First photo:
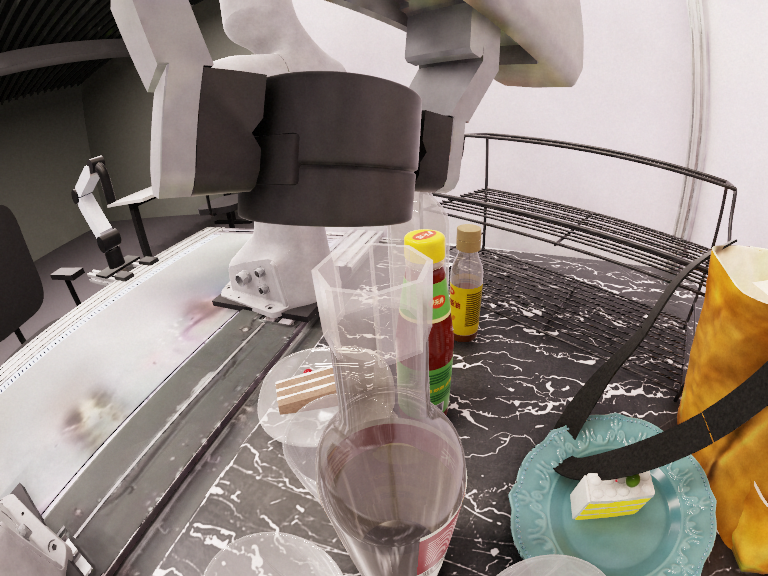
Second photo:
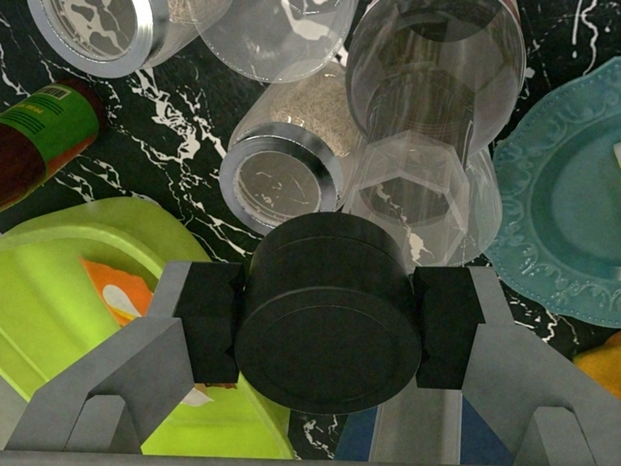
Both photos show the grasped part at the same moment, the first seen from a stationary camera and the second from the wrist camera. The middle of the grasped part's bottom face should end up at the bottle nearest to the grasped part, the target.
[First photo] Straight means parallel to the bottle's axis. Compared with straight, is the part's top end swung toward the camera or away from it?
The top end is swung away from the camera.
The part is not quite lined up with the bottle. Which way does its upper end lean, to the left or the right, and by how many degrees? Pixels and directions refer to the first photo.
To the right, 9°
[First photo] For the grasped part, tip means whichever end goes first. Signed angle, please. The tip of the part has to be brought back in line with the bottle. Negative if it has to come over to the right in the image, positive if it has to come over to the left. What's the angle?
-9°
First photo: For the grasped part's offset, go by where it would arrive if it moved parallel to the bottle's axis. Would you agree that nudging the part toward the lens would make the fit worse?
Yes
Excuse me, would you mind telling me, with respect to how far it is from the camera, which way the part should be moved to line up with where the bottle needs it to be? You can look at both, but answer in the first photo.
Farther from the camera
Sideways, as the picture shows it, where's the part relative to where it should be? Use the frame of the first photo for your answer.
Too far left
